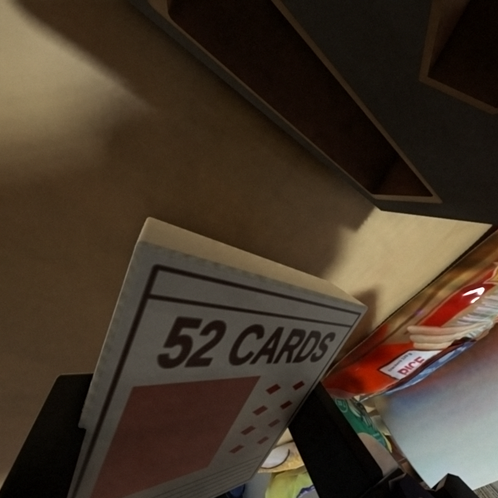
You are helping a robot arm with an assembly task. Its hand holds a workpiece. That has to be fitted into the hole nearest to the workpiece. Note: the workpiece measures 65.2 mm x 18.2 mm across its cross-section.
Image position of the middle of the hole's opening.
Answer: [325, 123]

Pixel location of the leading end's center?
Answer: [282, 271]

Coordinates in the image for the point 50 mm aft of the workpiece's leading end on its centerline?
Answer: [212, 404]

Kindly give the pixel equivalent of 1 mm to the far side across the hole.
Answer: 2.9

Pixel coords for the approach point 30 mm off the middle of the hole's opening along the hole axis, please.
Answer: [265, 246]

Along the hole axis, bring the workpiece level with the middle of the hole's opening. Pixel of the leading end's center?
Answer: [349, 142]

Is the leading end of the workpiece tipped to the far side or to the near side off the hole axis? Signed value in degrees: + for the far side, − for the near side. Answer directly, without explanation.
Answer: -1

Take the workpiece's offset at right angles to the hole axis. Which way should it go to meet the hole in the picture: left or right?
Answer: Left

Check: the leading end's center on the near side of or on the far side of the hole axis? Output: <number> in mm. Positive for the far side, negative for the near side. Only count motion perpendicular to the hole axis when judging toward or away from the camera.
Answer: +2.7

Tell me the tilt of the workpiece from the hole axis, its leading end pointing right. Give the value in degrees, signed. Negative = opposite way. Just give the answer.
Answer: 0

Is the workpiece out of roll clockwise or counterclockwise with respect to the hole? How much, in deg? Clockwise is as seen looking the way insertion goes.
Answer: clockwise, 6°
